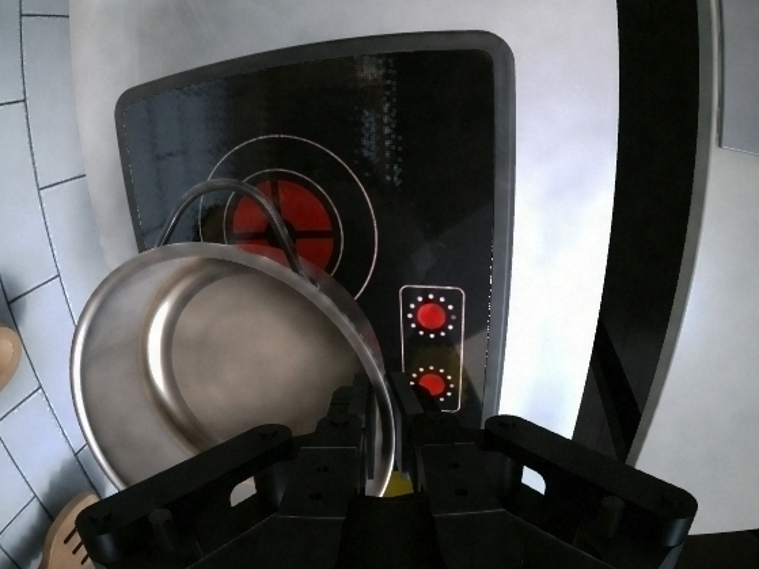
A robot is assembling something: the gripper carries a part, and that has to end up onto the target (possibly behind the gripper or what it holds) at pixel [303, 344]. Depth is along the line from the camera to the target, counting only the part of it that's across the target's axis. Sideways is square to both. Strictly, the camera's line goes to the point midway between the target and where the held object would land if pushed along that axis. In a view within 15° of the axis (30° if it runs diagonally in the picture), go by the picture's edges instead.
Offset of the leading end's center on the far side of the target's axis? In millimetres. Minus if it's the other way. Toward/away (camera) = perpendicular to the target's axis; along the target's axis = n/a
-2.0
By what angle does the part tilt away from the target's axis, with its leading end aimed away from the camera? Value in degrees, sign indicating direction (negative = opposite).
15
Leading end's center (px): (257, 371)
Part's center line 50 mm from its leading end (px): (212, 427)
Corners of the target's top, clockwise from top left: (120, 105), (492, 48), (468, 530), (221, 487)
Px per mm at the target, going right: 2.0
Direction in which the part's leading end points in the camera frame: [0.05, -0.28, 0.96]
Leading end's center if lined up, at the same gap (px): (271, 386)
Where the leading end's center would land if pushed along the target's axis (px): (291, 330)
